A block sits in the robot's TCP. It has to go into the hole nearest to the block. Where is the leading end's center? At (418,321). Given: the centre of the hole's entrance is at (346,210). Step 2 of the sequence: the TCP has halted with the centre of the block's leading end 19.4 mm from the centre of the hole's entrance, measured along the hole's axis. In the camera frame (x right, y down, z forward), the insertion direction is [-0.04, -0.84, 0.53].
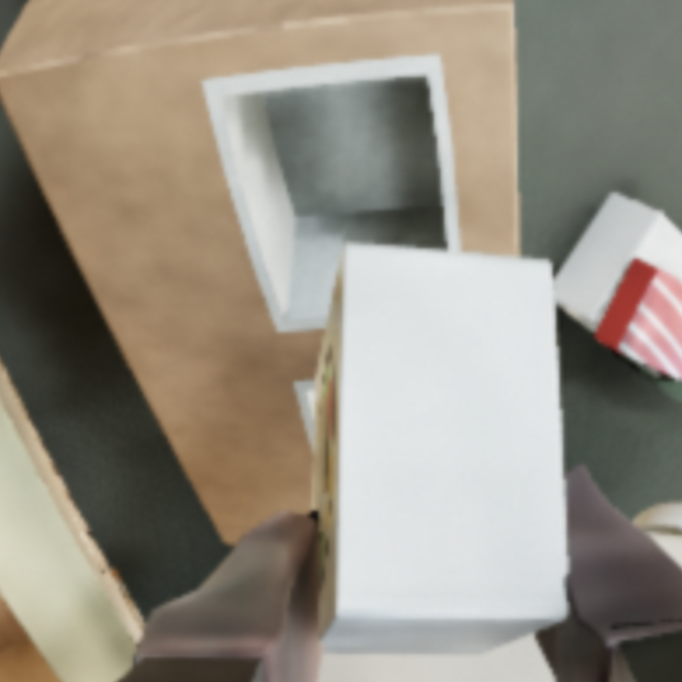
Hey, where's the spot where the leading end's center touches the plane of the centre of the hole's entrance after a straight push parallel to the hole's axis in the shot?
(416,210)

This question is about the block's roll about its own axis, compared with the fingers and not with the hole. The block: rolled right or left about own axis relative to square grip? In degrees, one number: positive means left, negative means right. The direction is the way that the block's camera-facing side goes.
-10

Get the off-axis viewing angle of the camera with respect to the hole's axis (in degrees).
42

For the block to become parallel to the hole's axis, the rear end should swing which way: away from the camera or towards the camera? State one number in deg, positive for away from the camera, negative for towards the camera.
-16

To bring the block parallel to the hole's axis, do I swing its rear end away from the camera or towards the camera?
towards

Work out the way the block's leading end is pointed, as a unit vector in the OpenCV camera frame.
[-0.02, -0.96, 0.28]

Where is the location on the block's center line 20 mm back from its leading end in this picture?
(418,485)

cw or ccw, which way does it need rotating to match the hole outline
ccw

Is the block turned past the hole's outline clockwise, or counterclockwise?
clockwise

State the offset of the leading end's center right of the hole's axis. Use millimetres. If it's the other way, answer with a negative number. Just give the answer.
9.1

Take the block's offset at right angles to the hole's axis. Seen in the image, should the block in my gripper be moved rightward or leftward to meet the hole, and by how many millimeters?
Leftward, 9.1 mm

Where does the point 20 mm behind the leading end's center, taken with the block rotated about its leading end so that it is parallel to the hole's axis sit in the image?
(421,464)

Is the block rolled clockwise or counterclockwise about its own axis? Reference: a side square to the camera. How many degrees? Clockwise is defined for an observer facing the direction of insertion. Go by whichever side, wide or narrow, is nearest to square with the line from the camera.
10° clockwise

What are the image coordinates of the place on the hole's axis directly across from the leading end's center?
(340,321)
